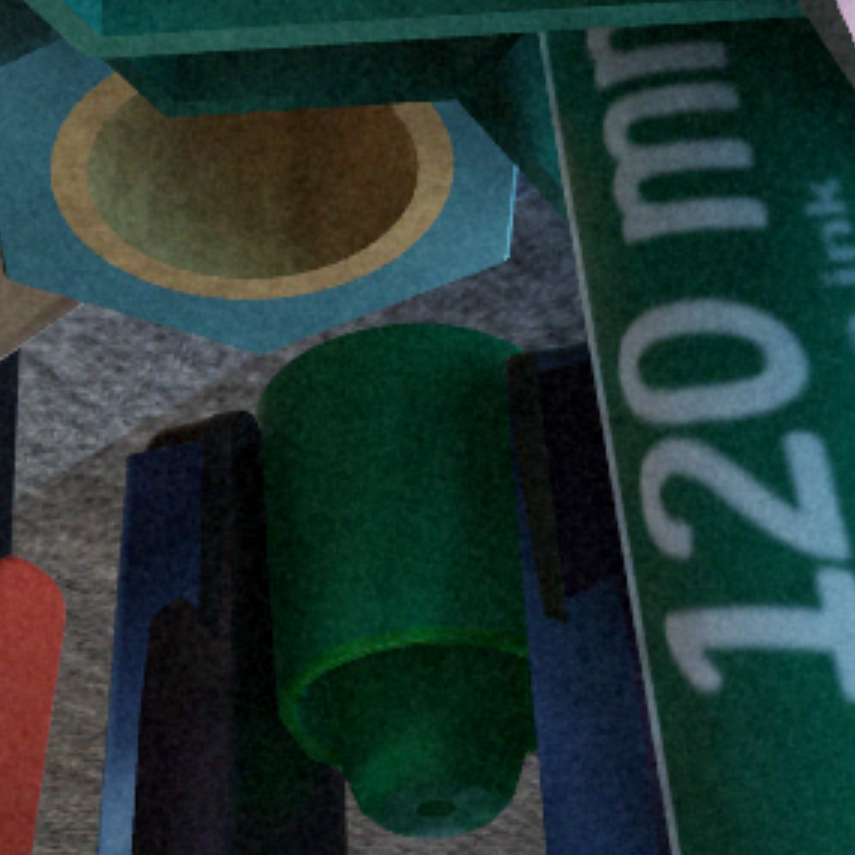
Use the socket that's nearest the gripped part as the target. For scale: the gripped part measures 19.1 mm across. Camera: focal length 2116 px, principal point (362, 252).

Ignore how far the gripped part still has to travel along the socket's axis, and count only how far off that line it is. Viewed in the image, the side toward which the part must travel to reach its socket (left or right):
Left

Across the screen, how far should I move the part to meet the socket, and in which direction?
8.9 mm to the left

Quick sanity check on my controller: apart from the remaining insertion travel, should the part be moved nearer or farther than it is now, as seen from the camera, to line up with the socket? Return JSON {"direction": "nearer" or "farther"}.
{"direction": "nearer"}
